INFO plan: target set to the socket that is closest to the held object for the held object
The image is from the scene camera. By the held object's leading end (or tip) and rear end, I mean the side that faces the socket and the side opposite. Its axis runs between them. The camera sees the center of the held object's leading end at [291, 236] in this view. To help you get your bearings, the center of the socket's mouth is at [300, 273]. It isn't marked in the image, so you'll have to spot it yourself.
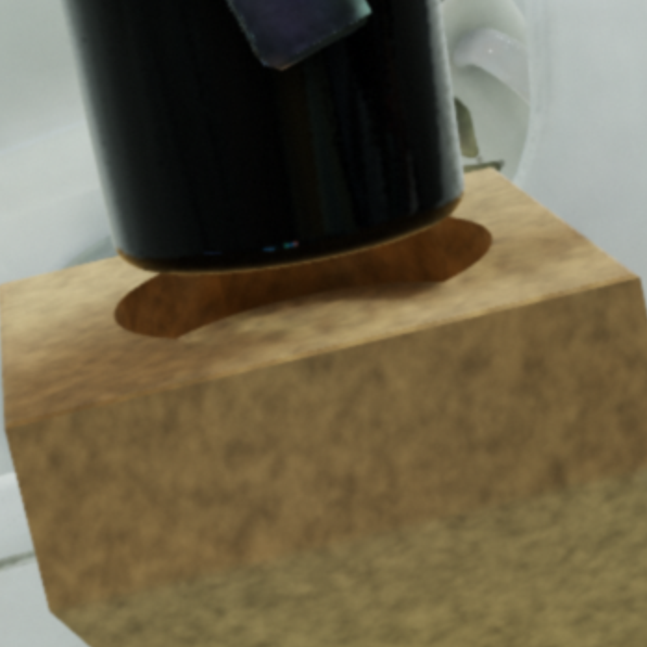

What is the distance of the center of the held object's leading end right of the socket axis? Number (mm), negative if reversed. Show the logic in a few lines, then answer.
Leading end at [291, 236], socket at [300, 273]
Gap along the axis ≈ 8.0 mm
Pushed straight in, it lands at [300, 274]
Its miss has a component of 1.0 px left
Scale that way ≈ 5.01 px/mm
Offset = 1.0 / 5.01 = 0.2 mm
Answer: -0.2

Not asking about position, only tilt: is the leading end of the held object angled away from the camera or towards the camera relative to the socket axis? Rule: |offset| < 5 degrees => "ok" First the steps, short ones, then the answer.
If it were straight, the held object would be seen about 77° from end-on
It's seen about 80° from end-on
Its rear end leans 80 - 77 = 3° away from the camera, so its leading end points towards the camera
Answer: ok

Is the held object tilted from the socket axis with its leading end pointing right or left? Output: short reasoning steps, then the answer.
Leading end at [291, 236]
30 mm back along its center line: [265, 89]
If it were straight, that would be at [259, 91]
The difference has a component of 6.5 px right
At about 5.07 px/mm, that's 6.5 / 5.07 = 1.3 mm
Its rear end leans asin(1.3 / 30) = 2° that way, so its leading end points left
Answer: Left

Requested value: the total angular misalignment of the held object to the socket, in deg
4 degrees
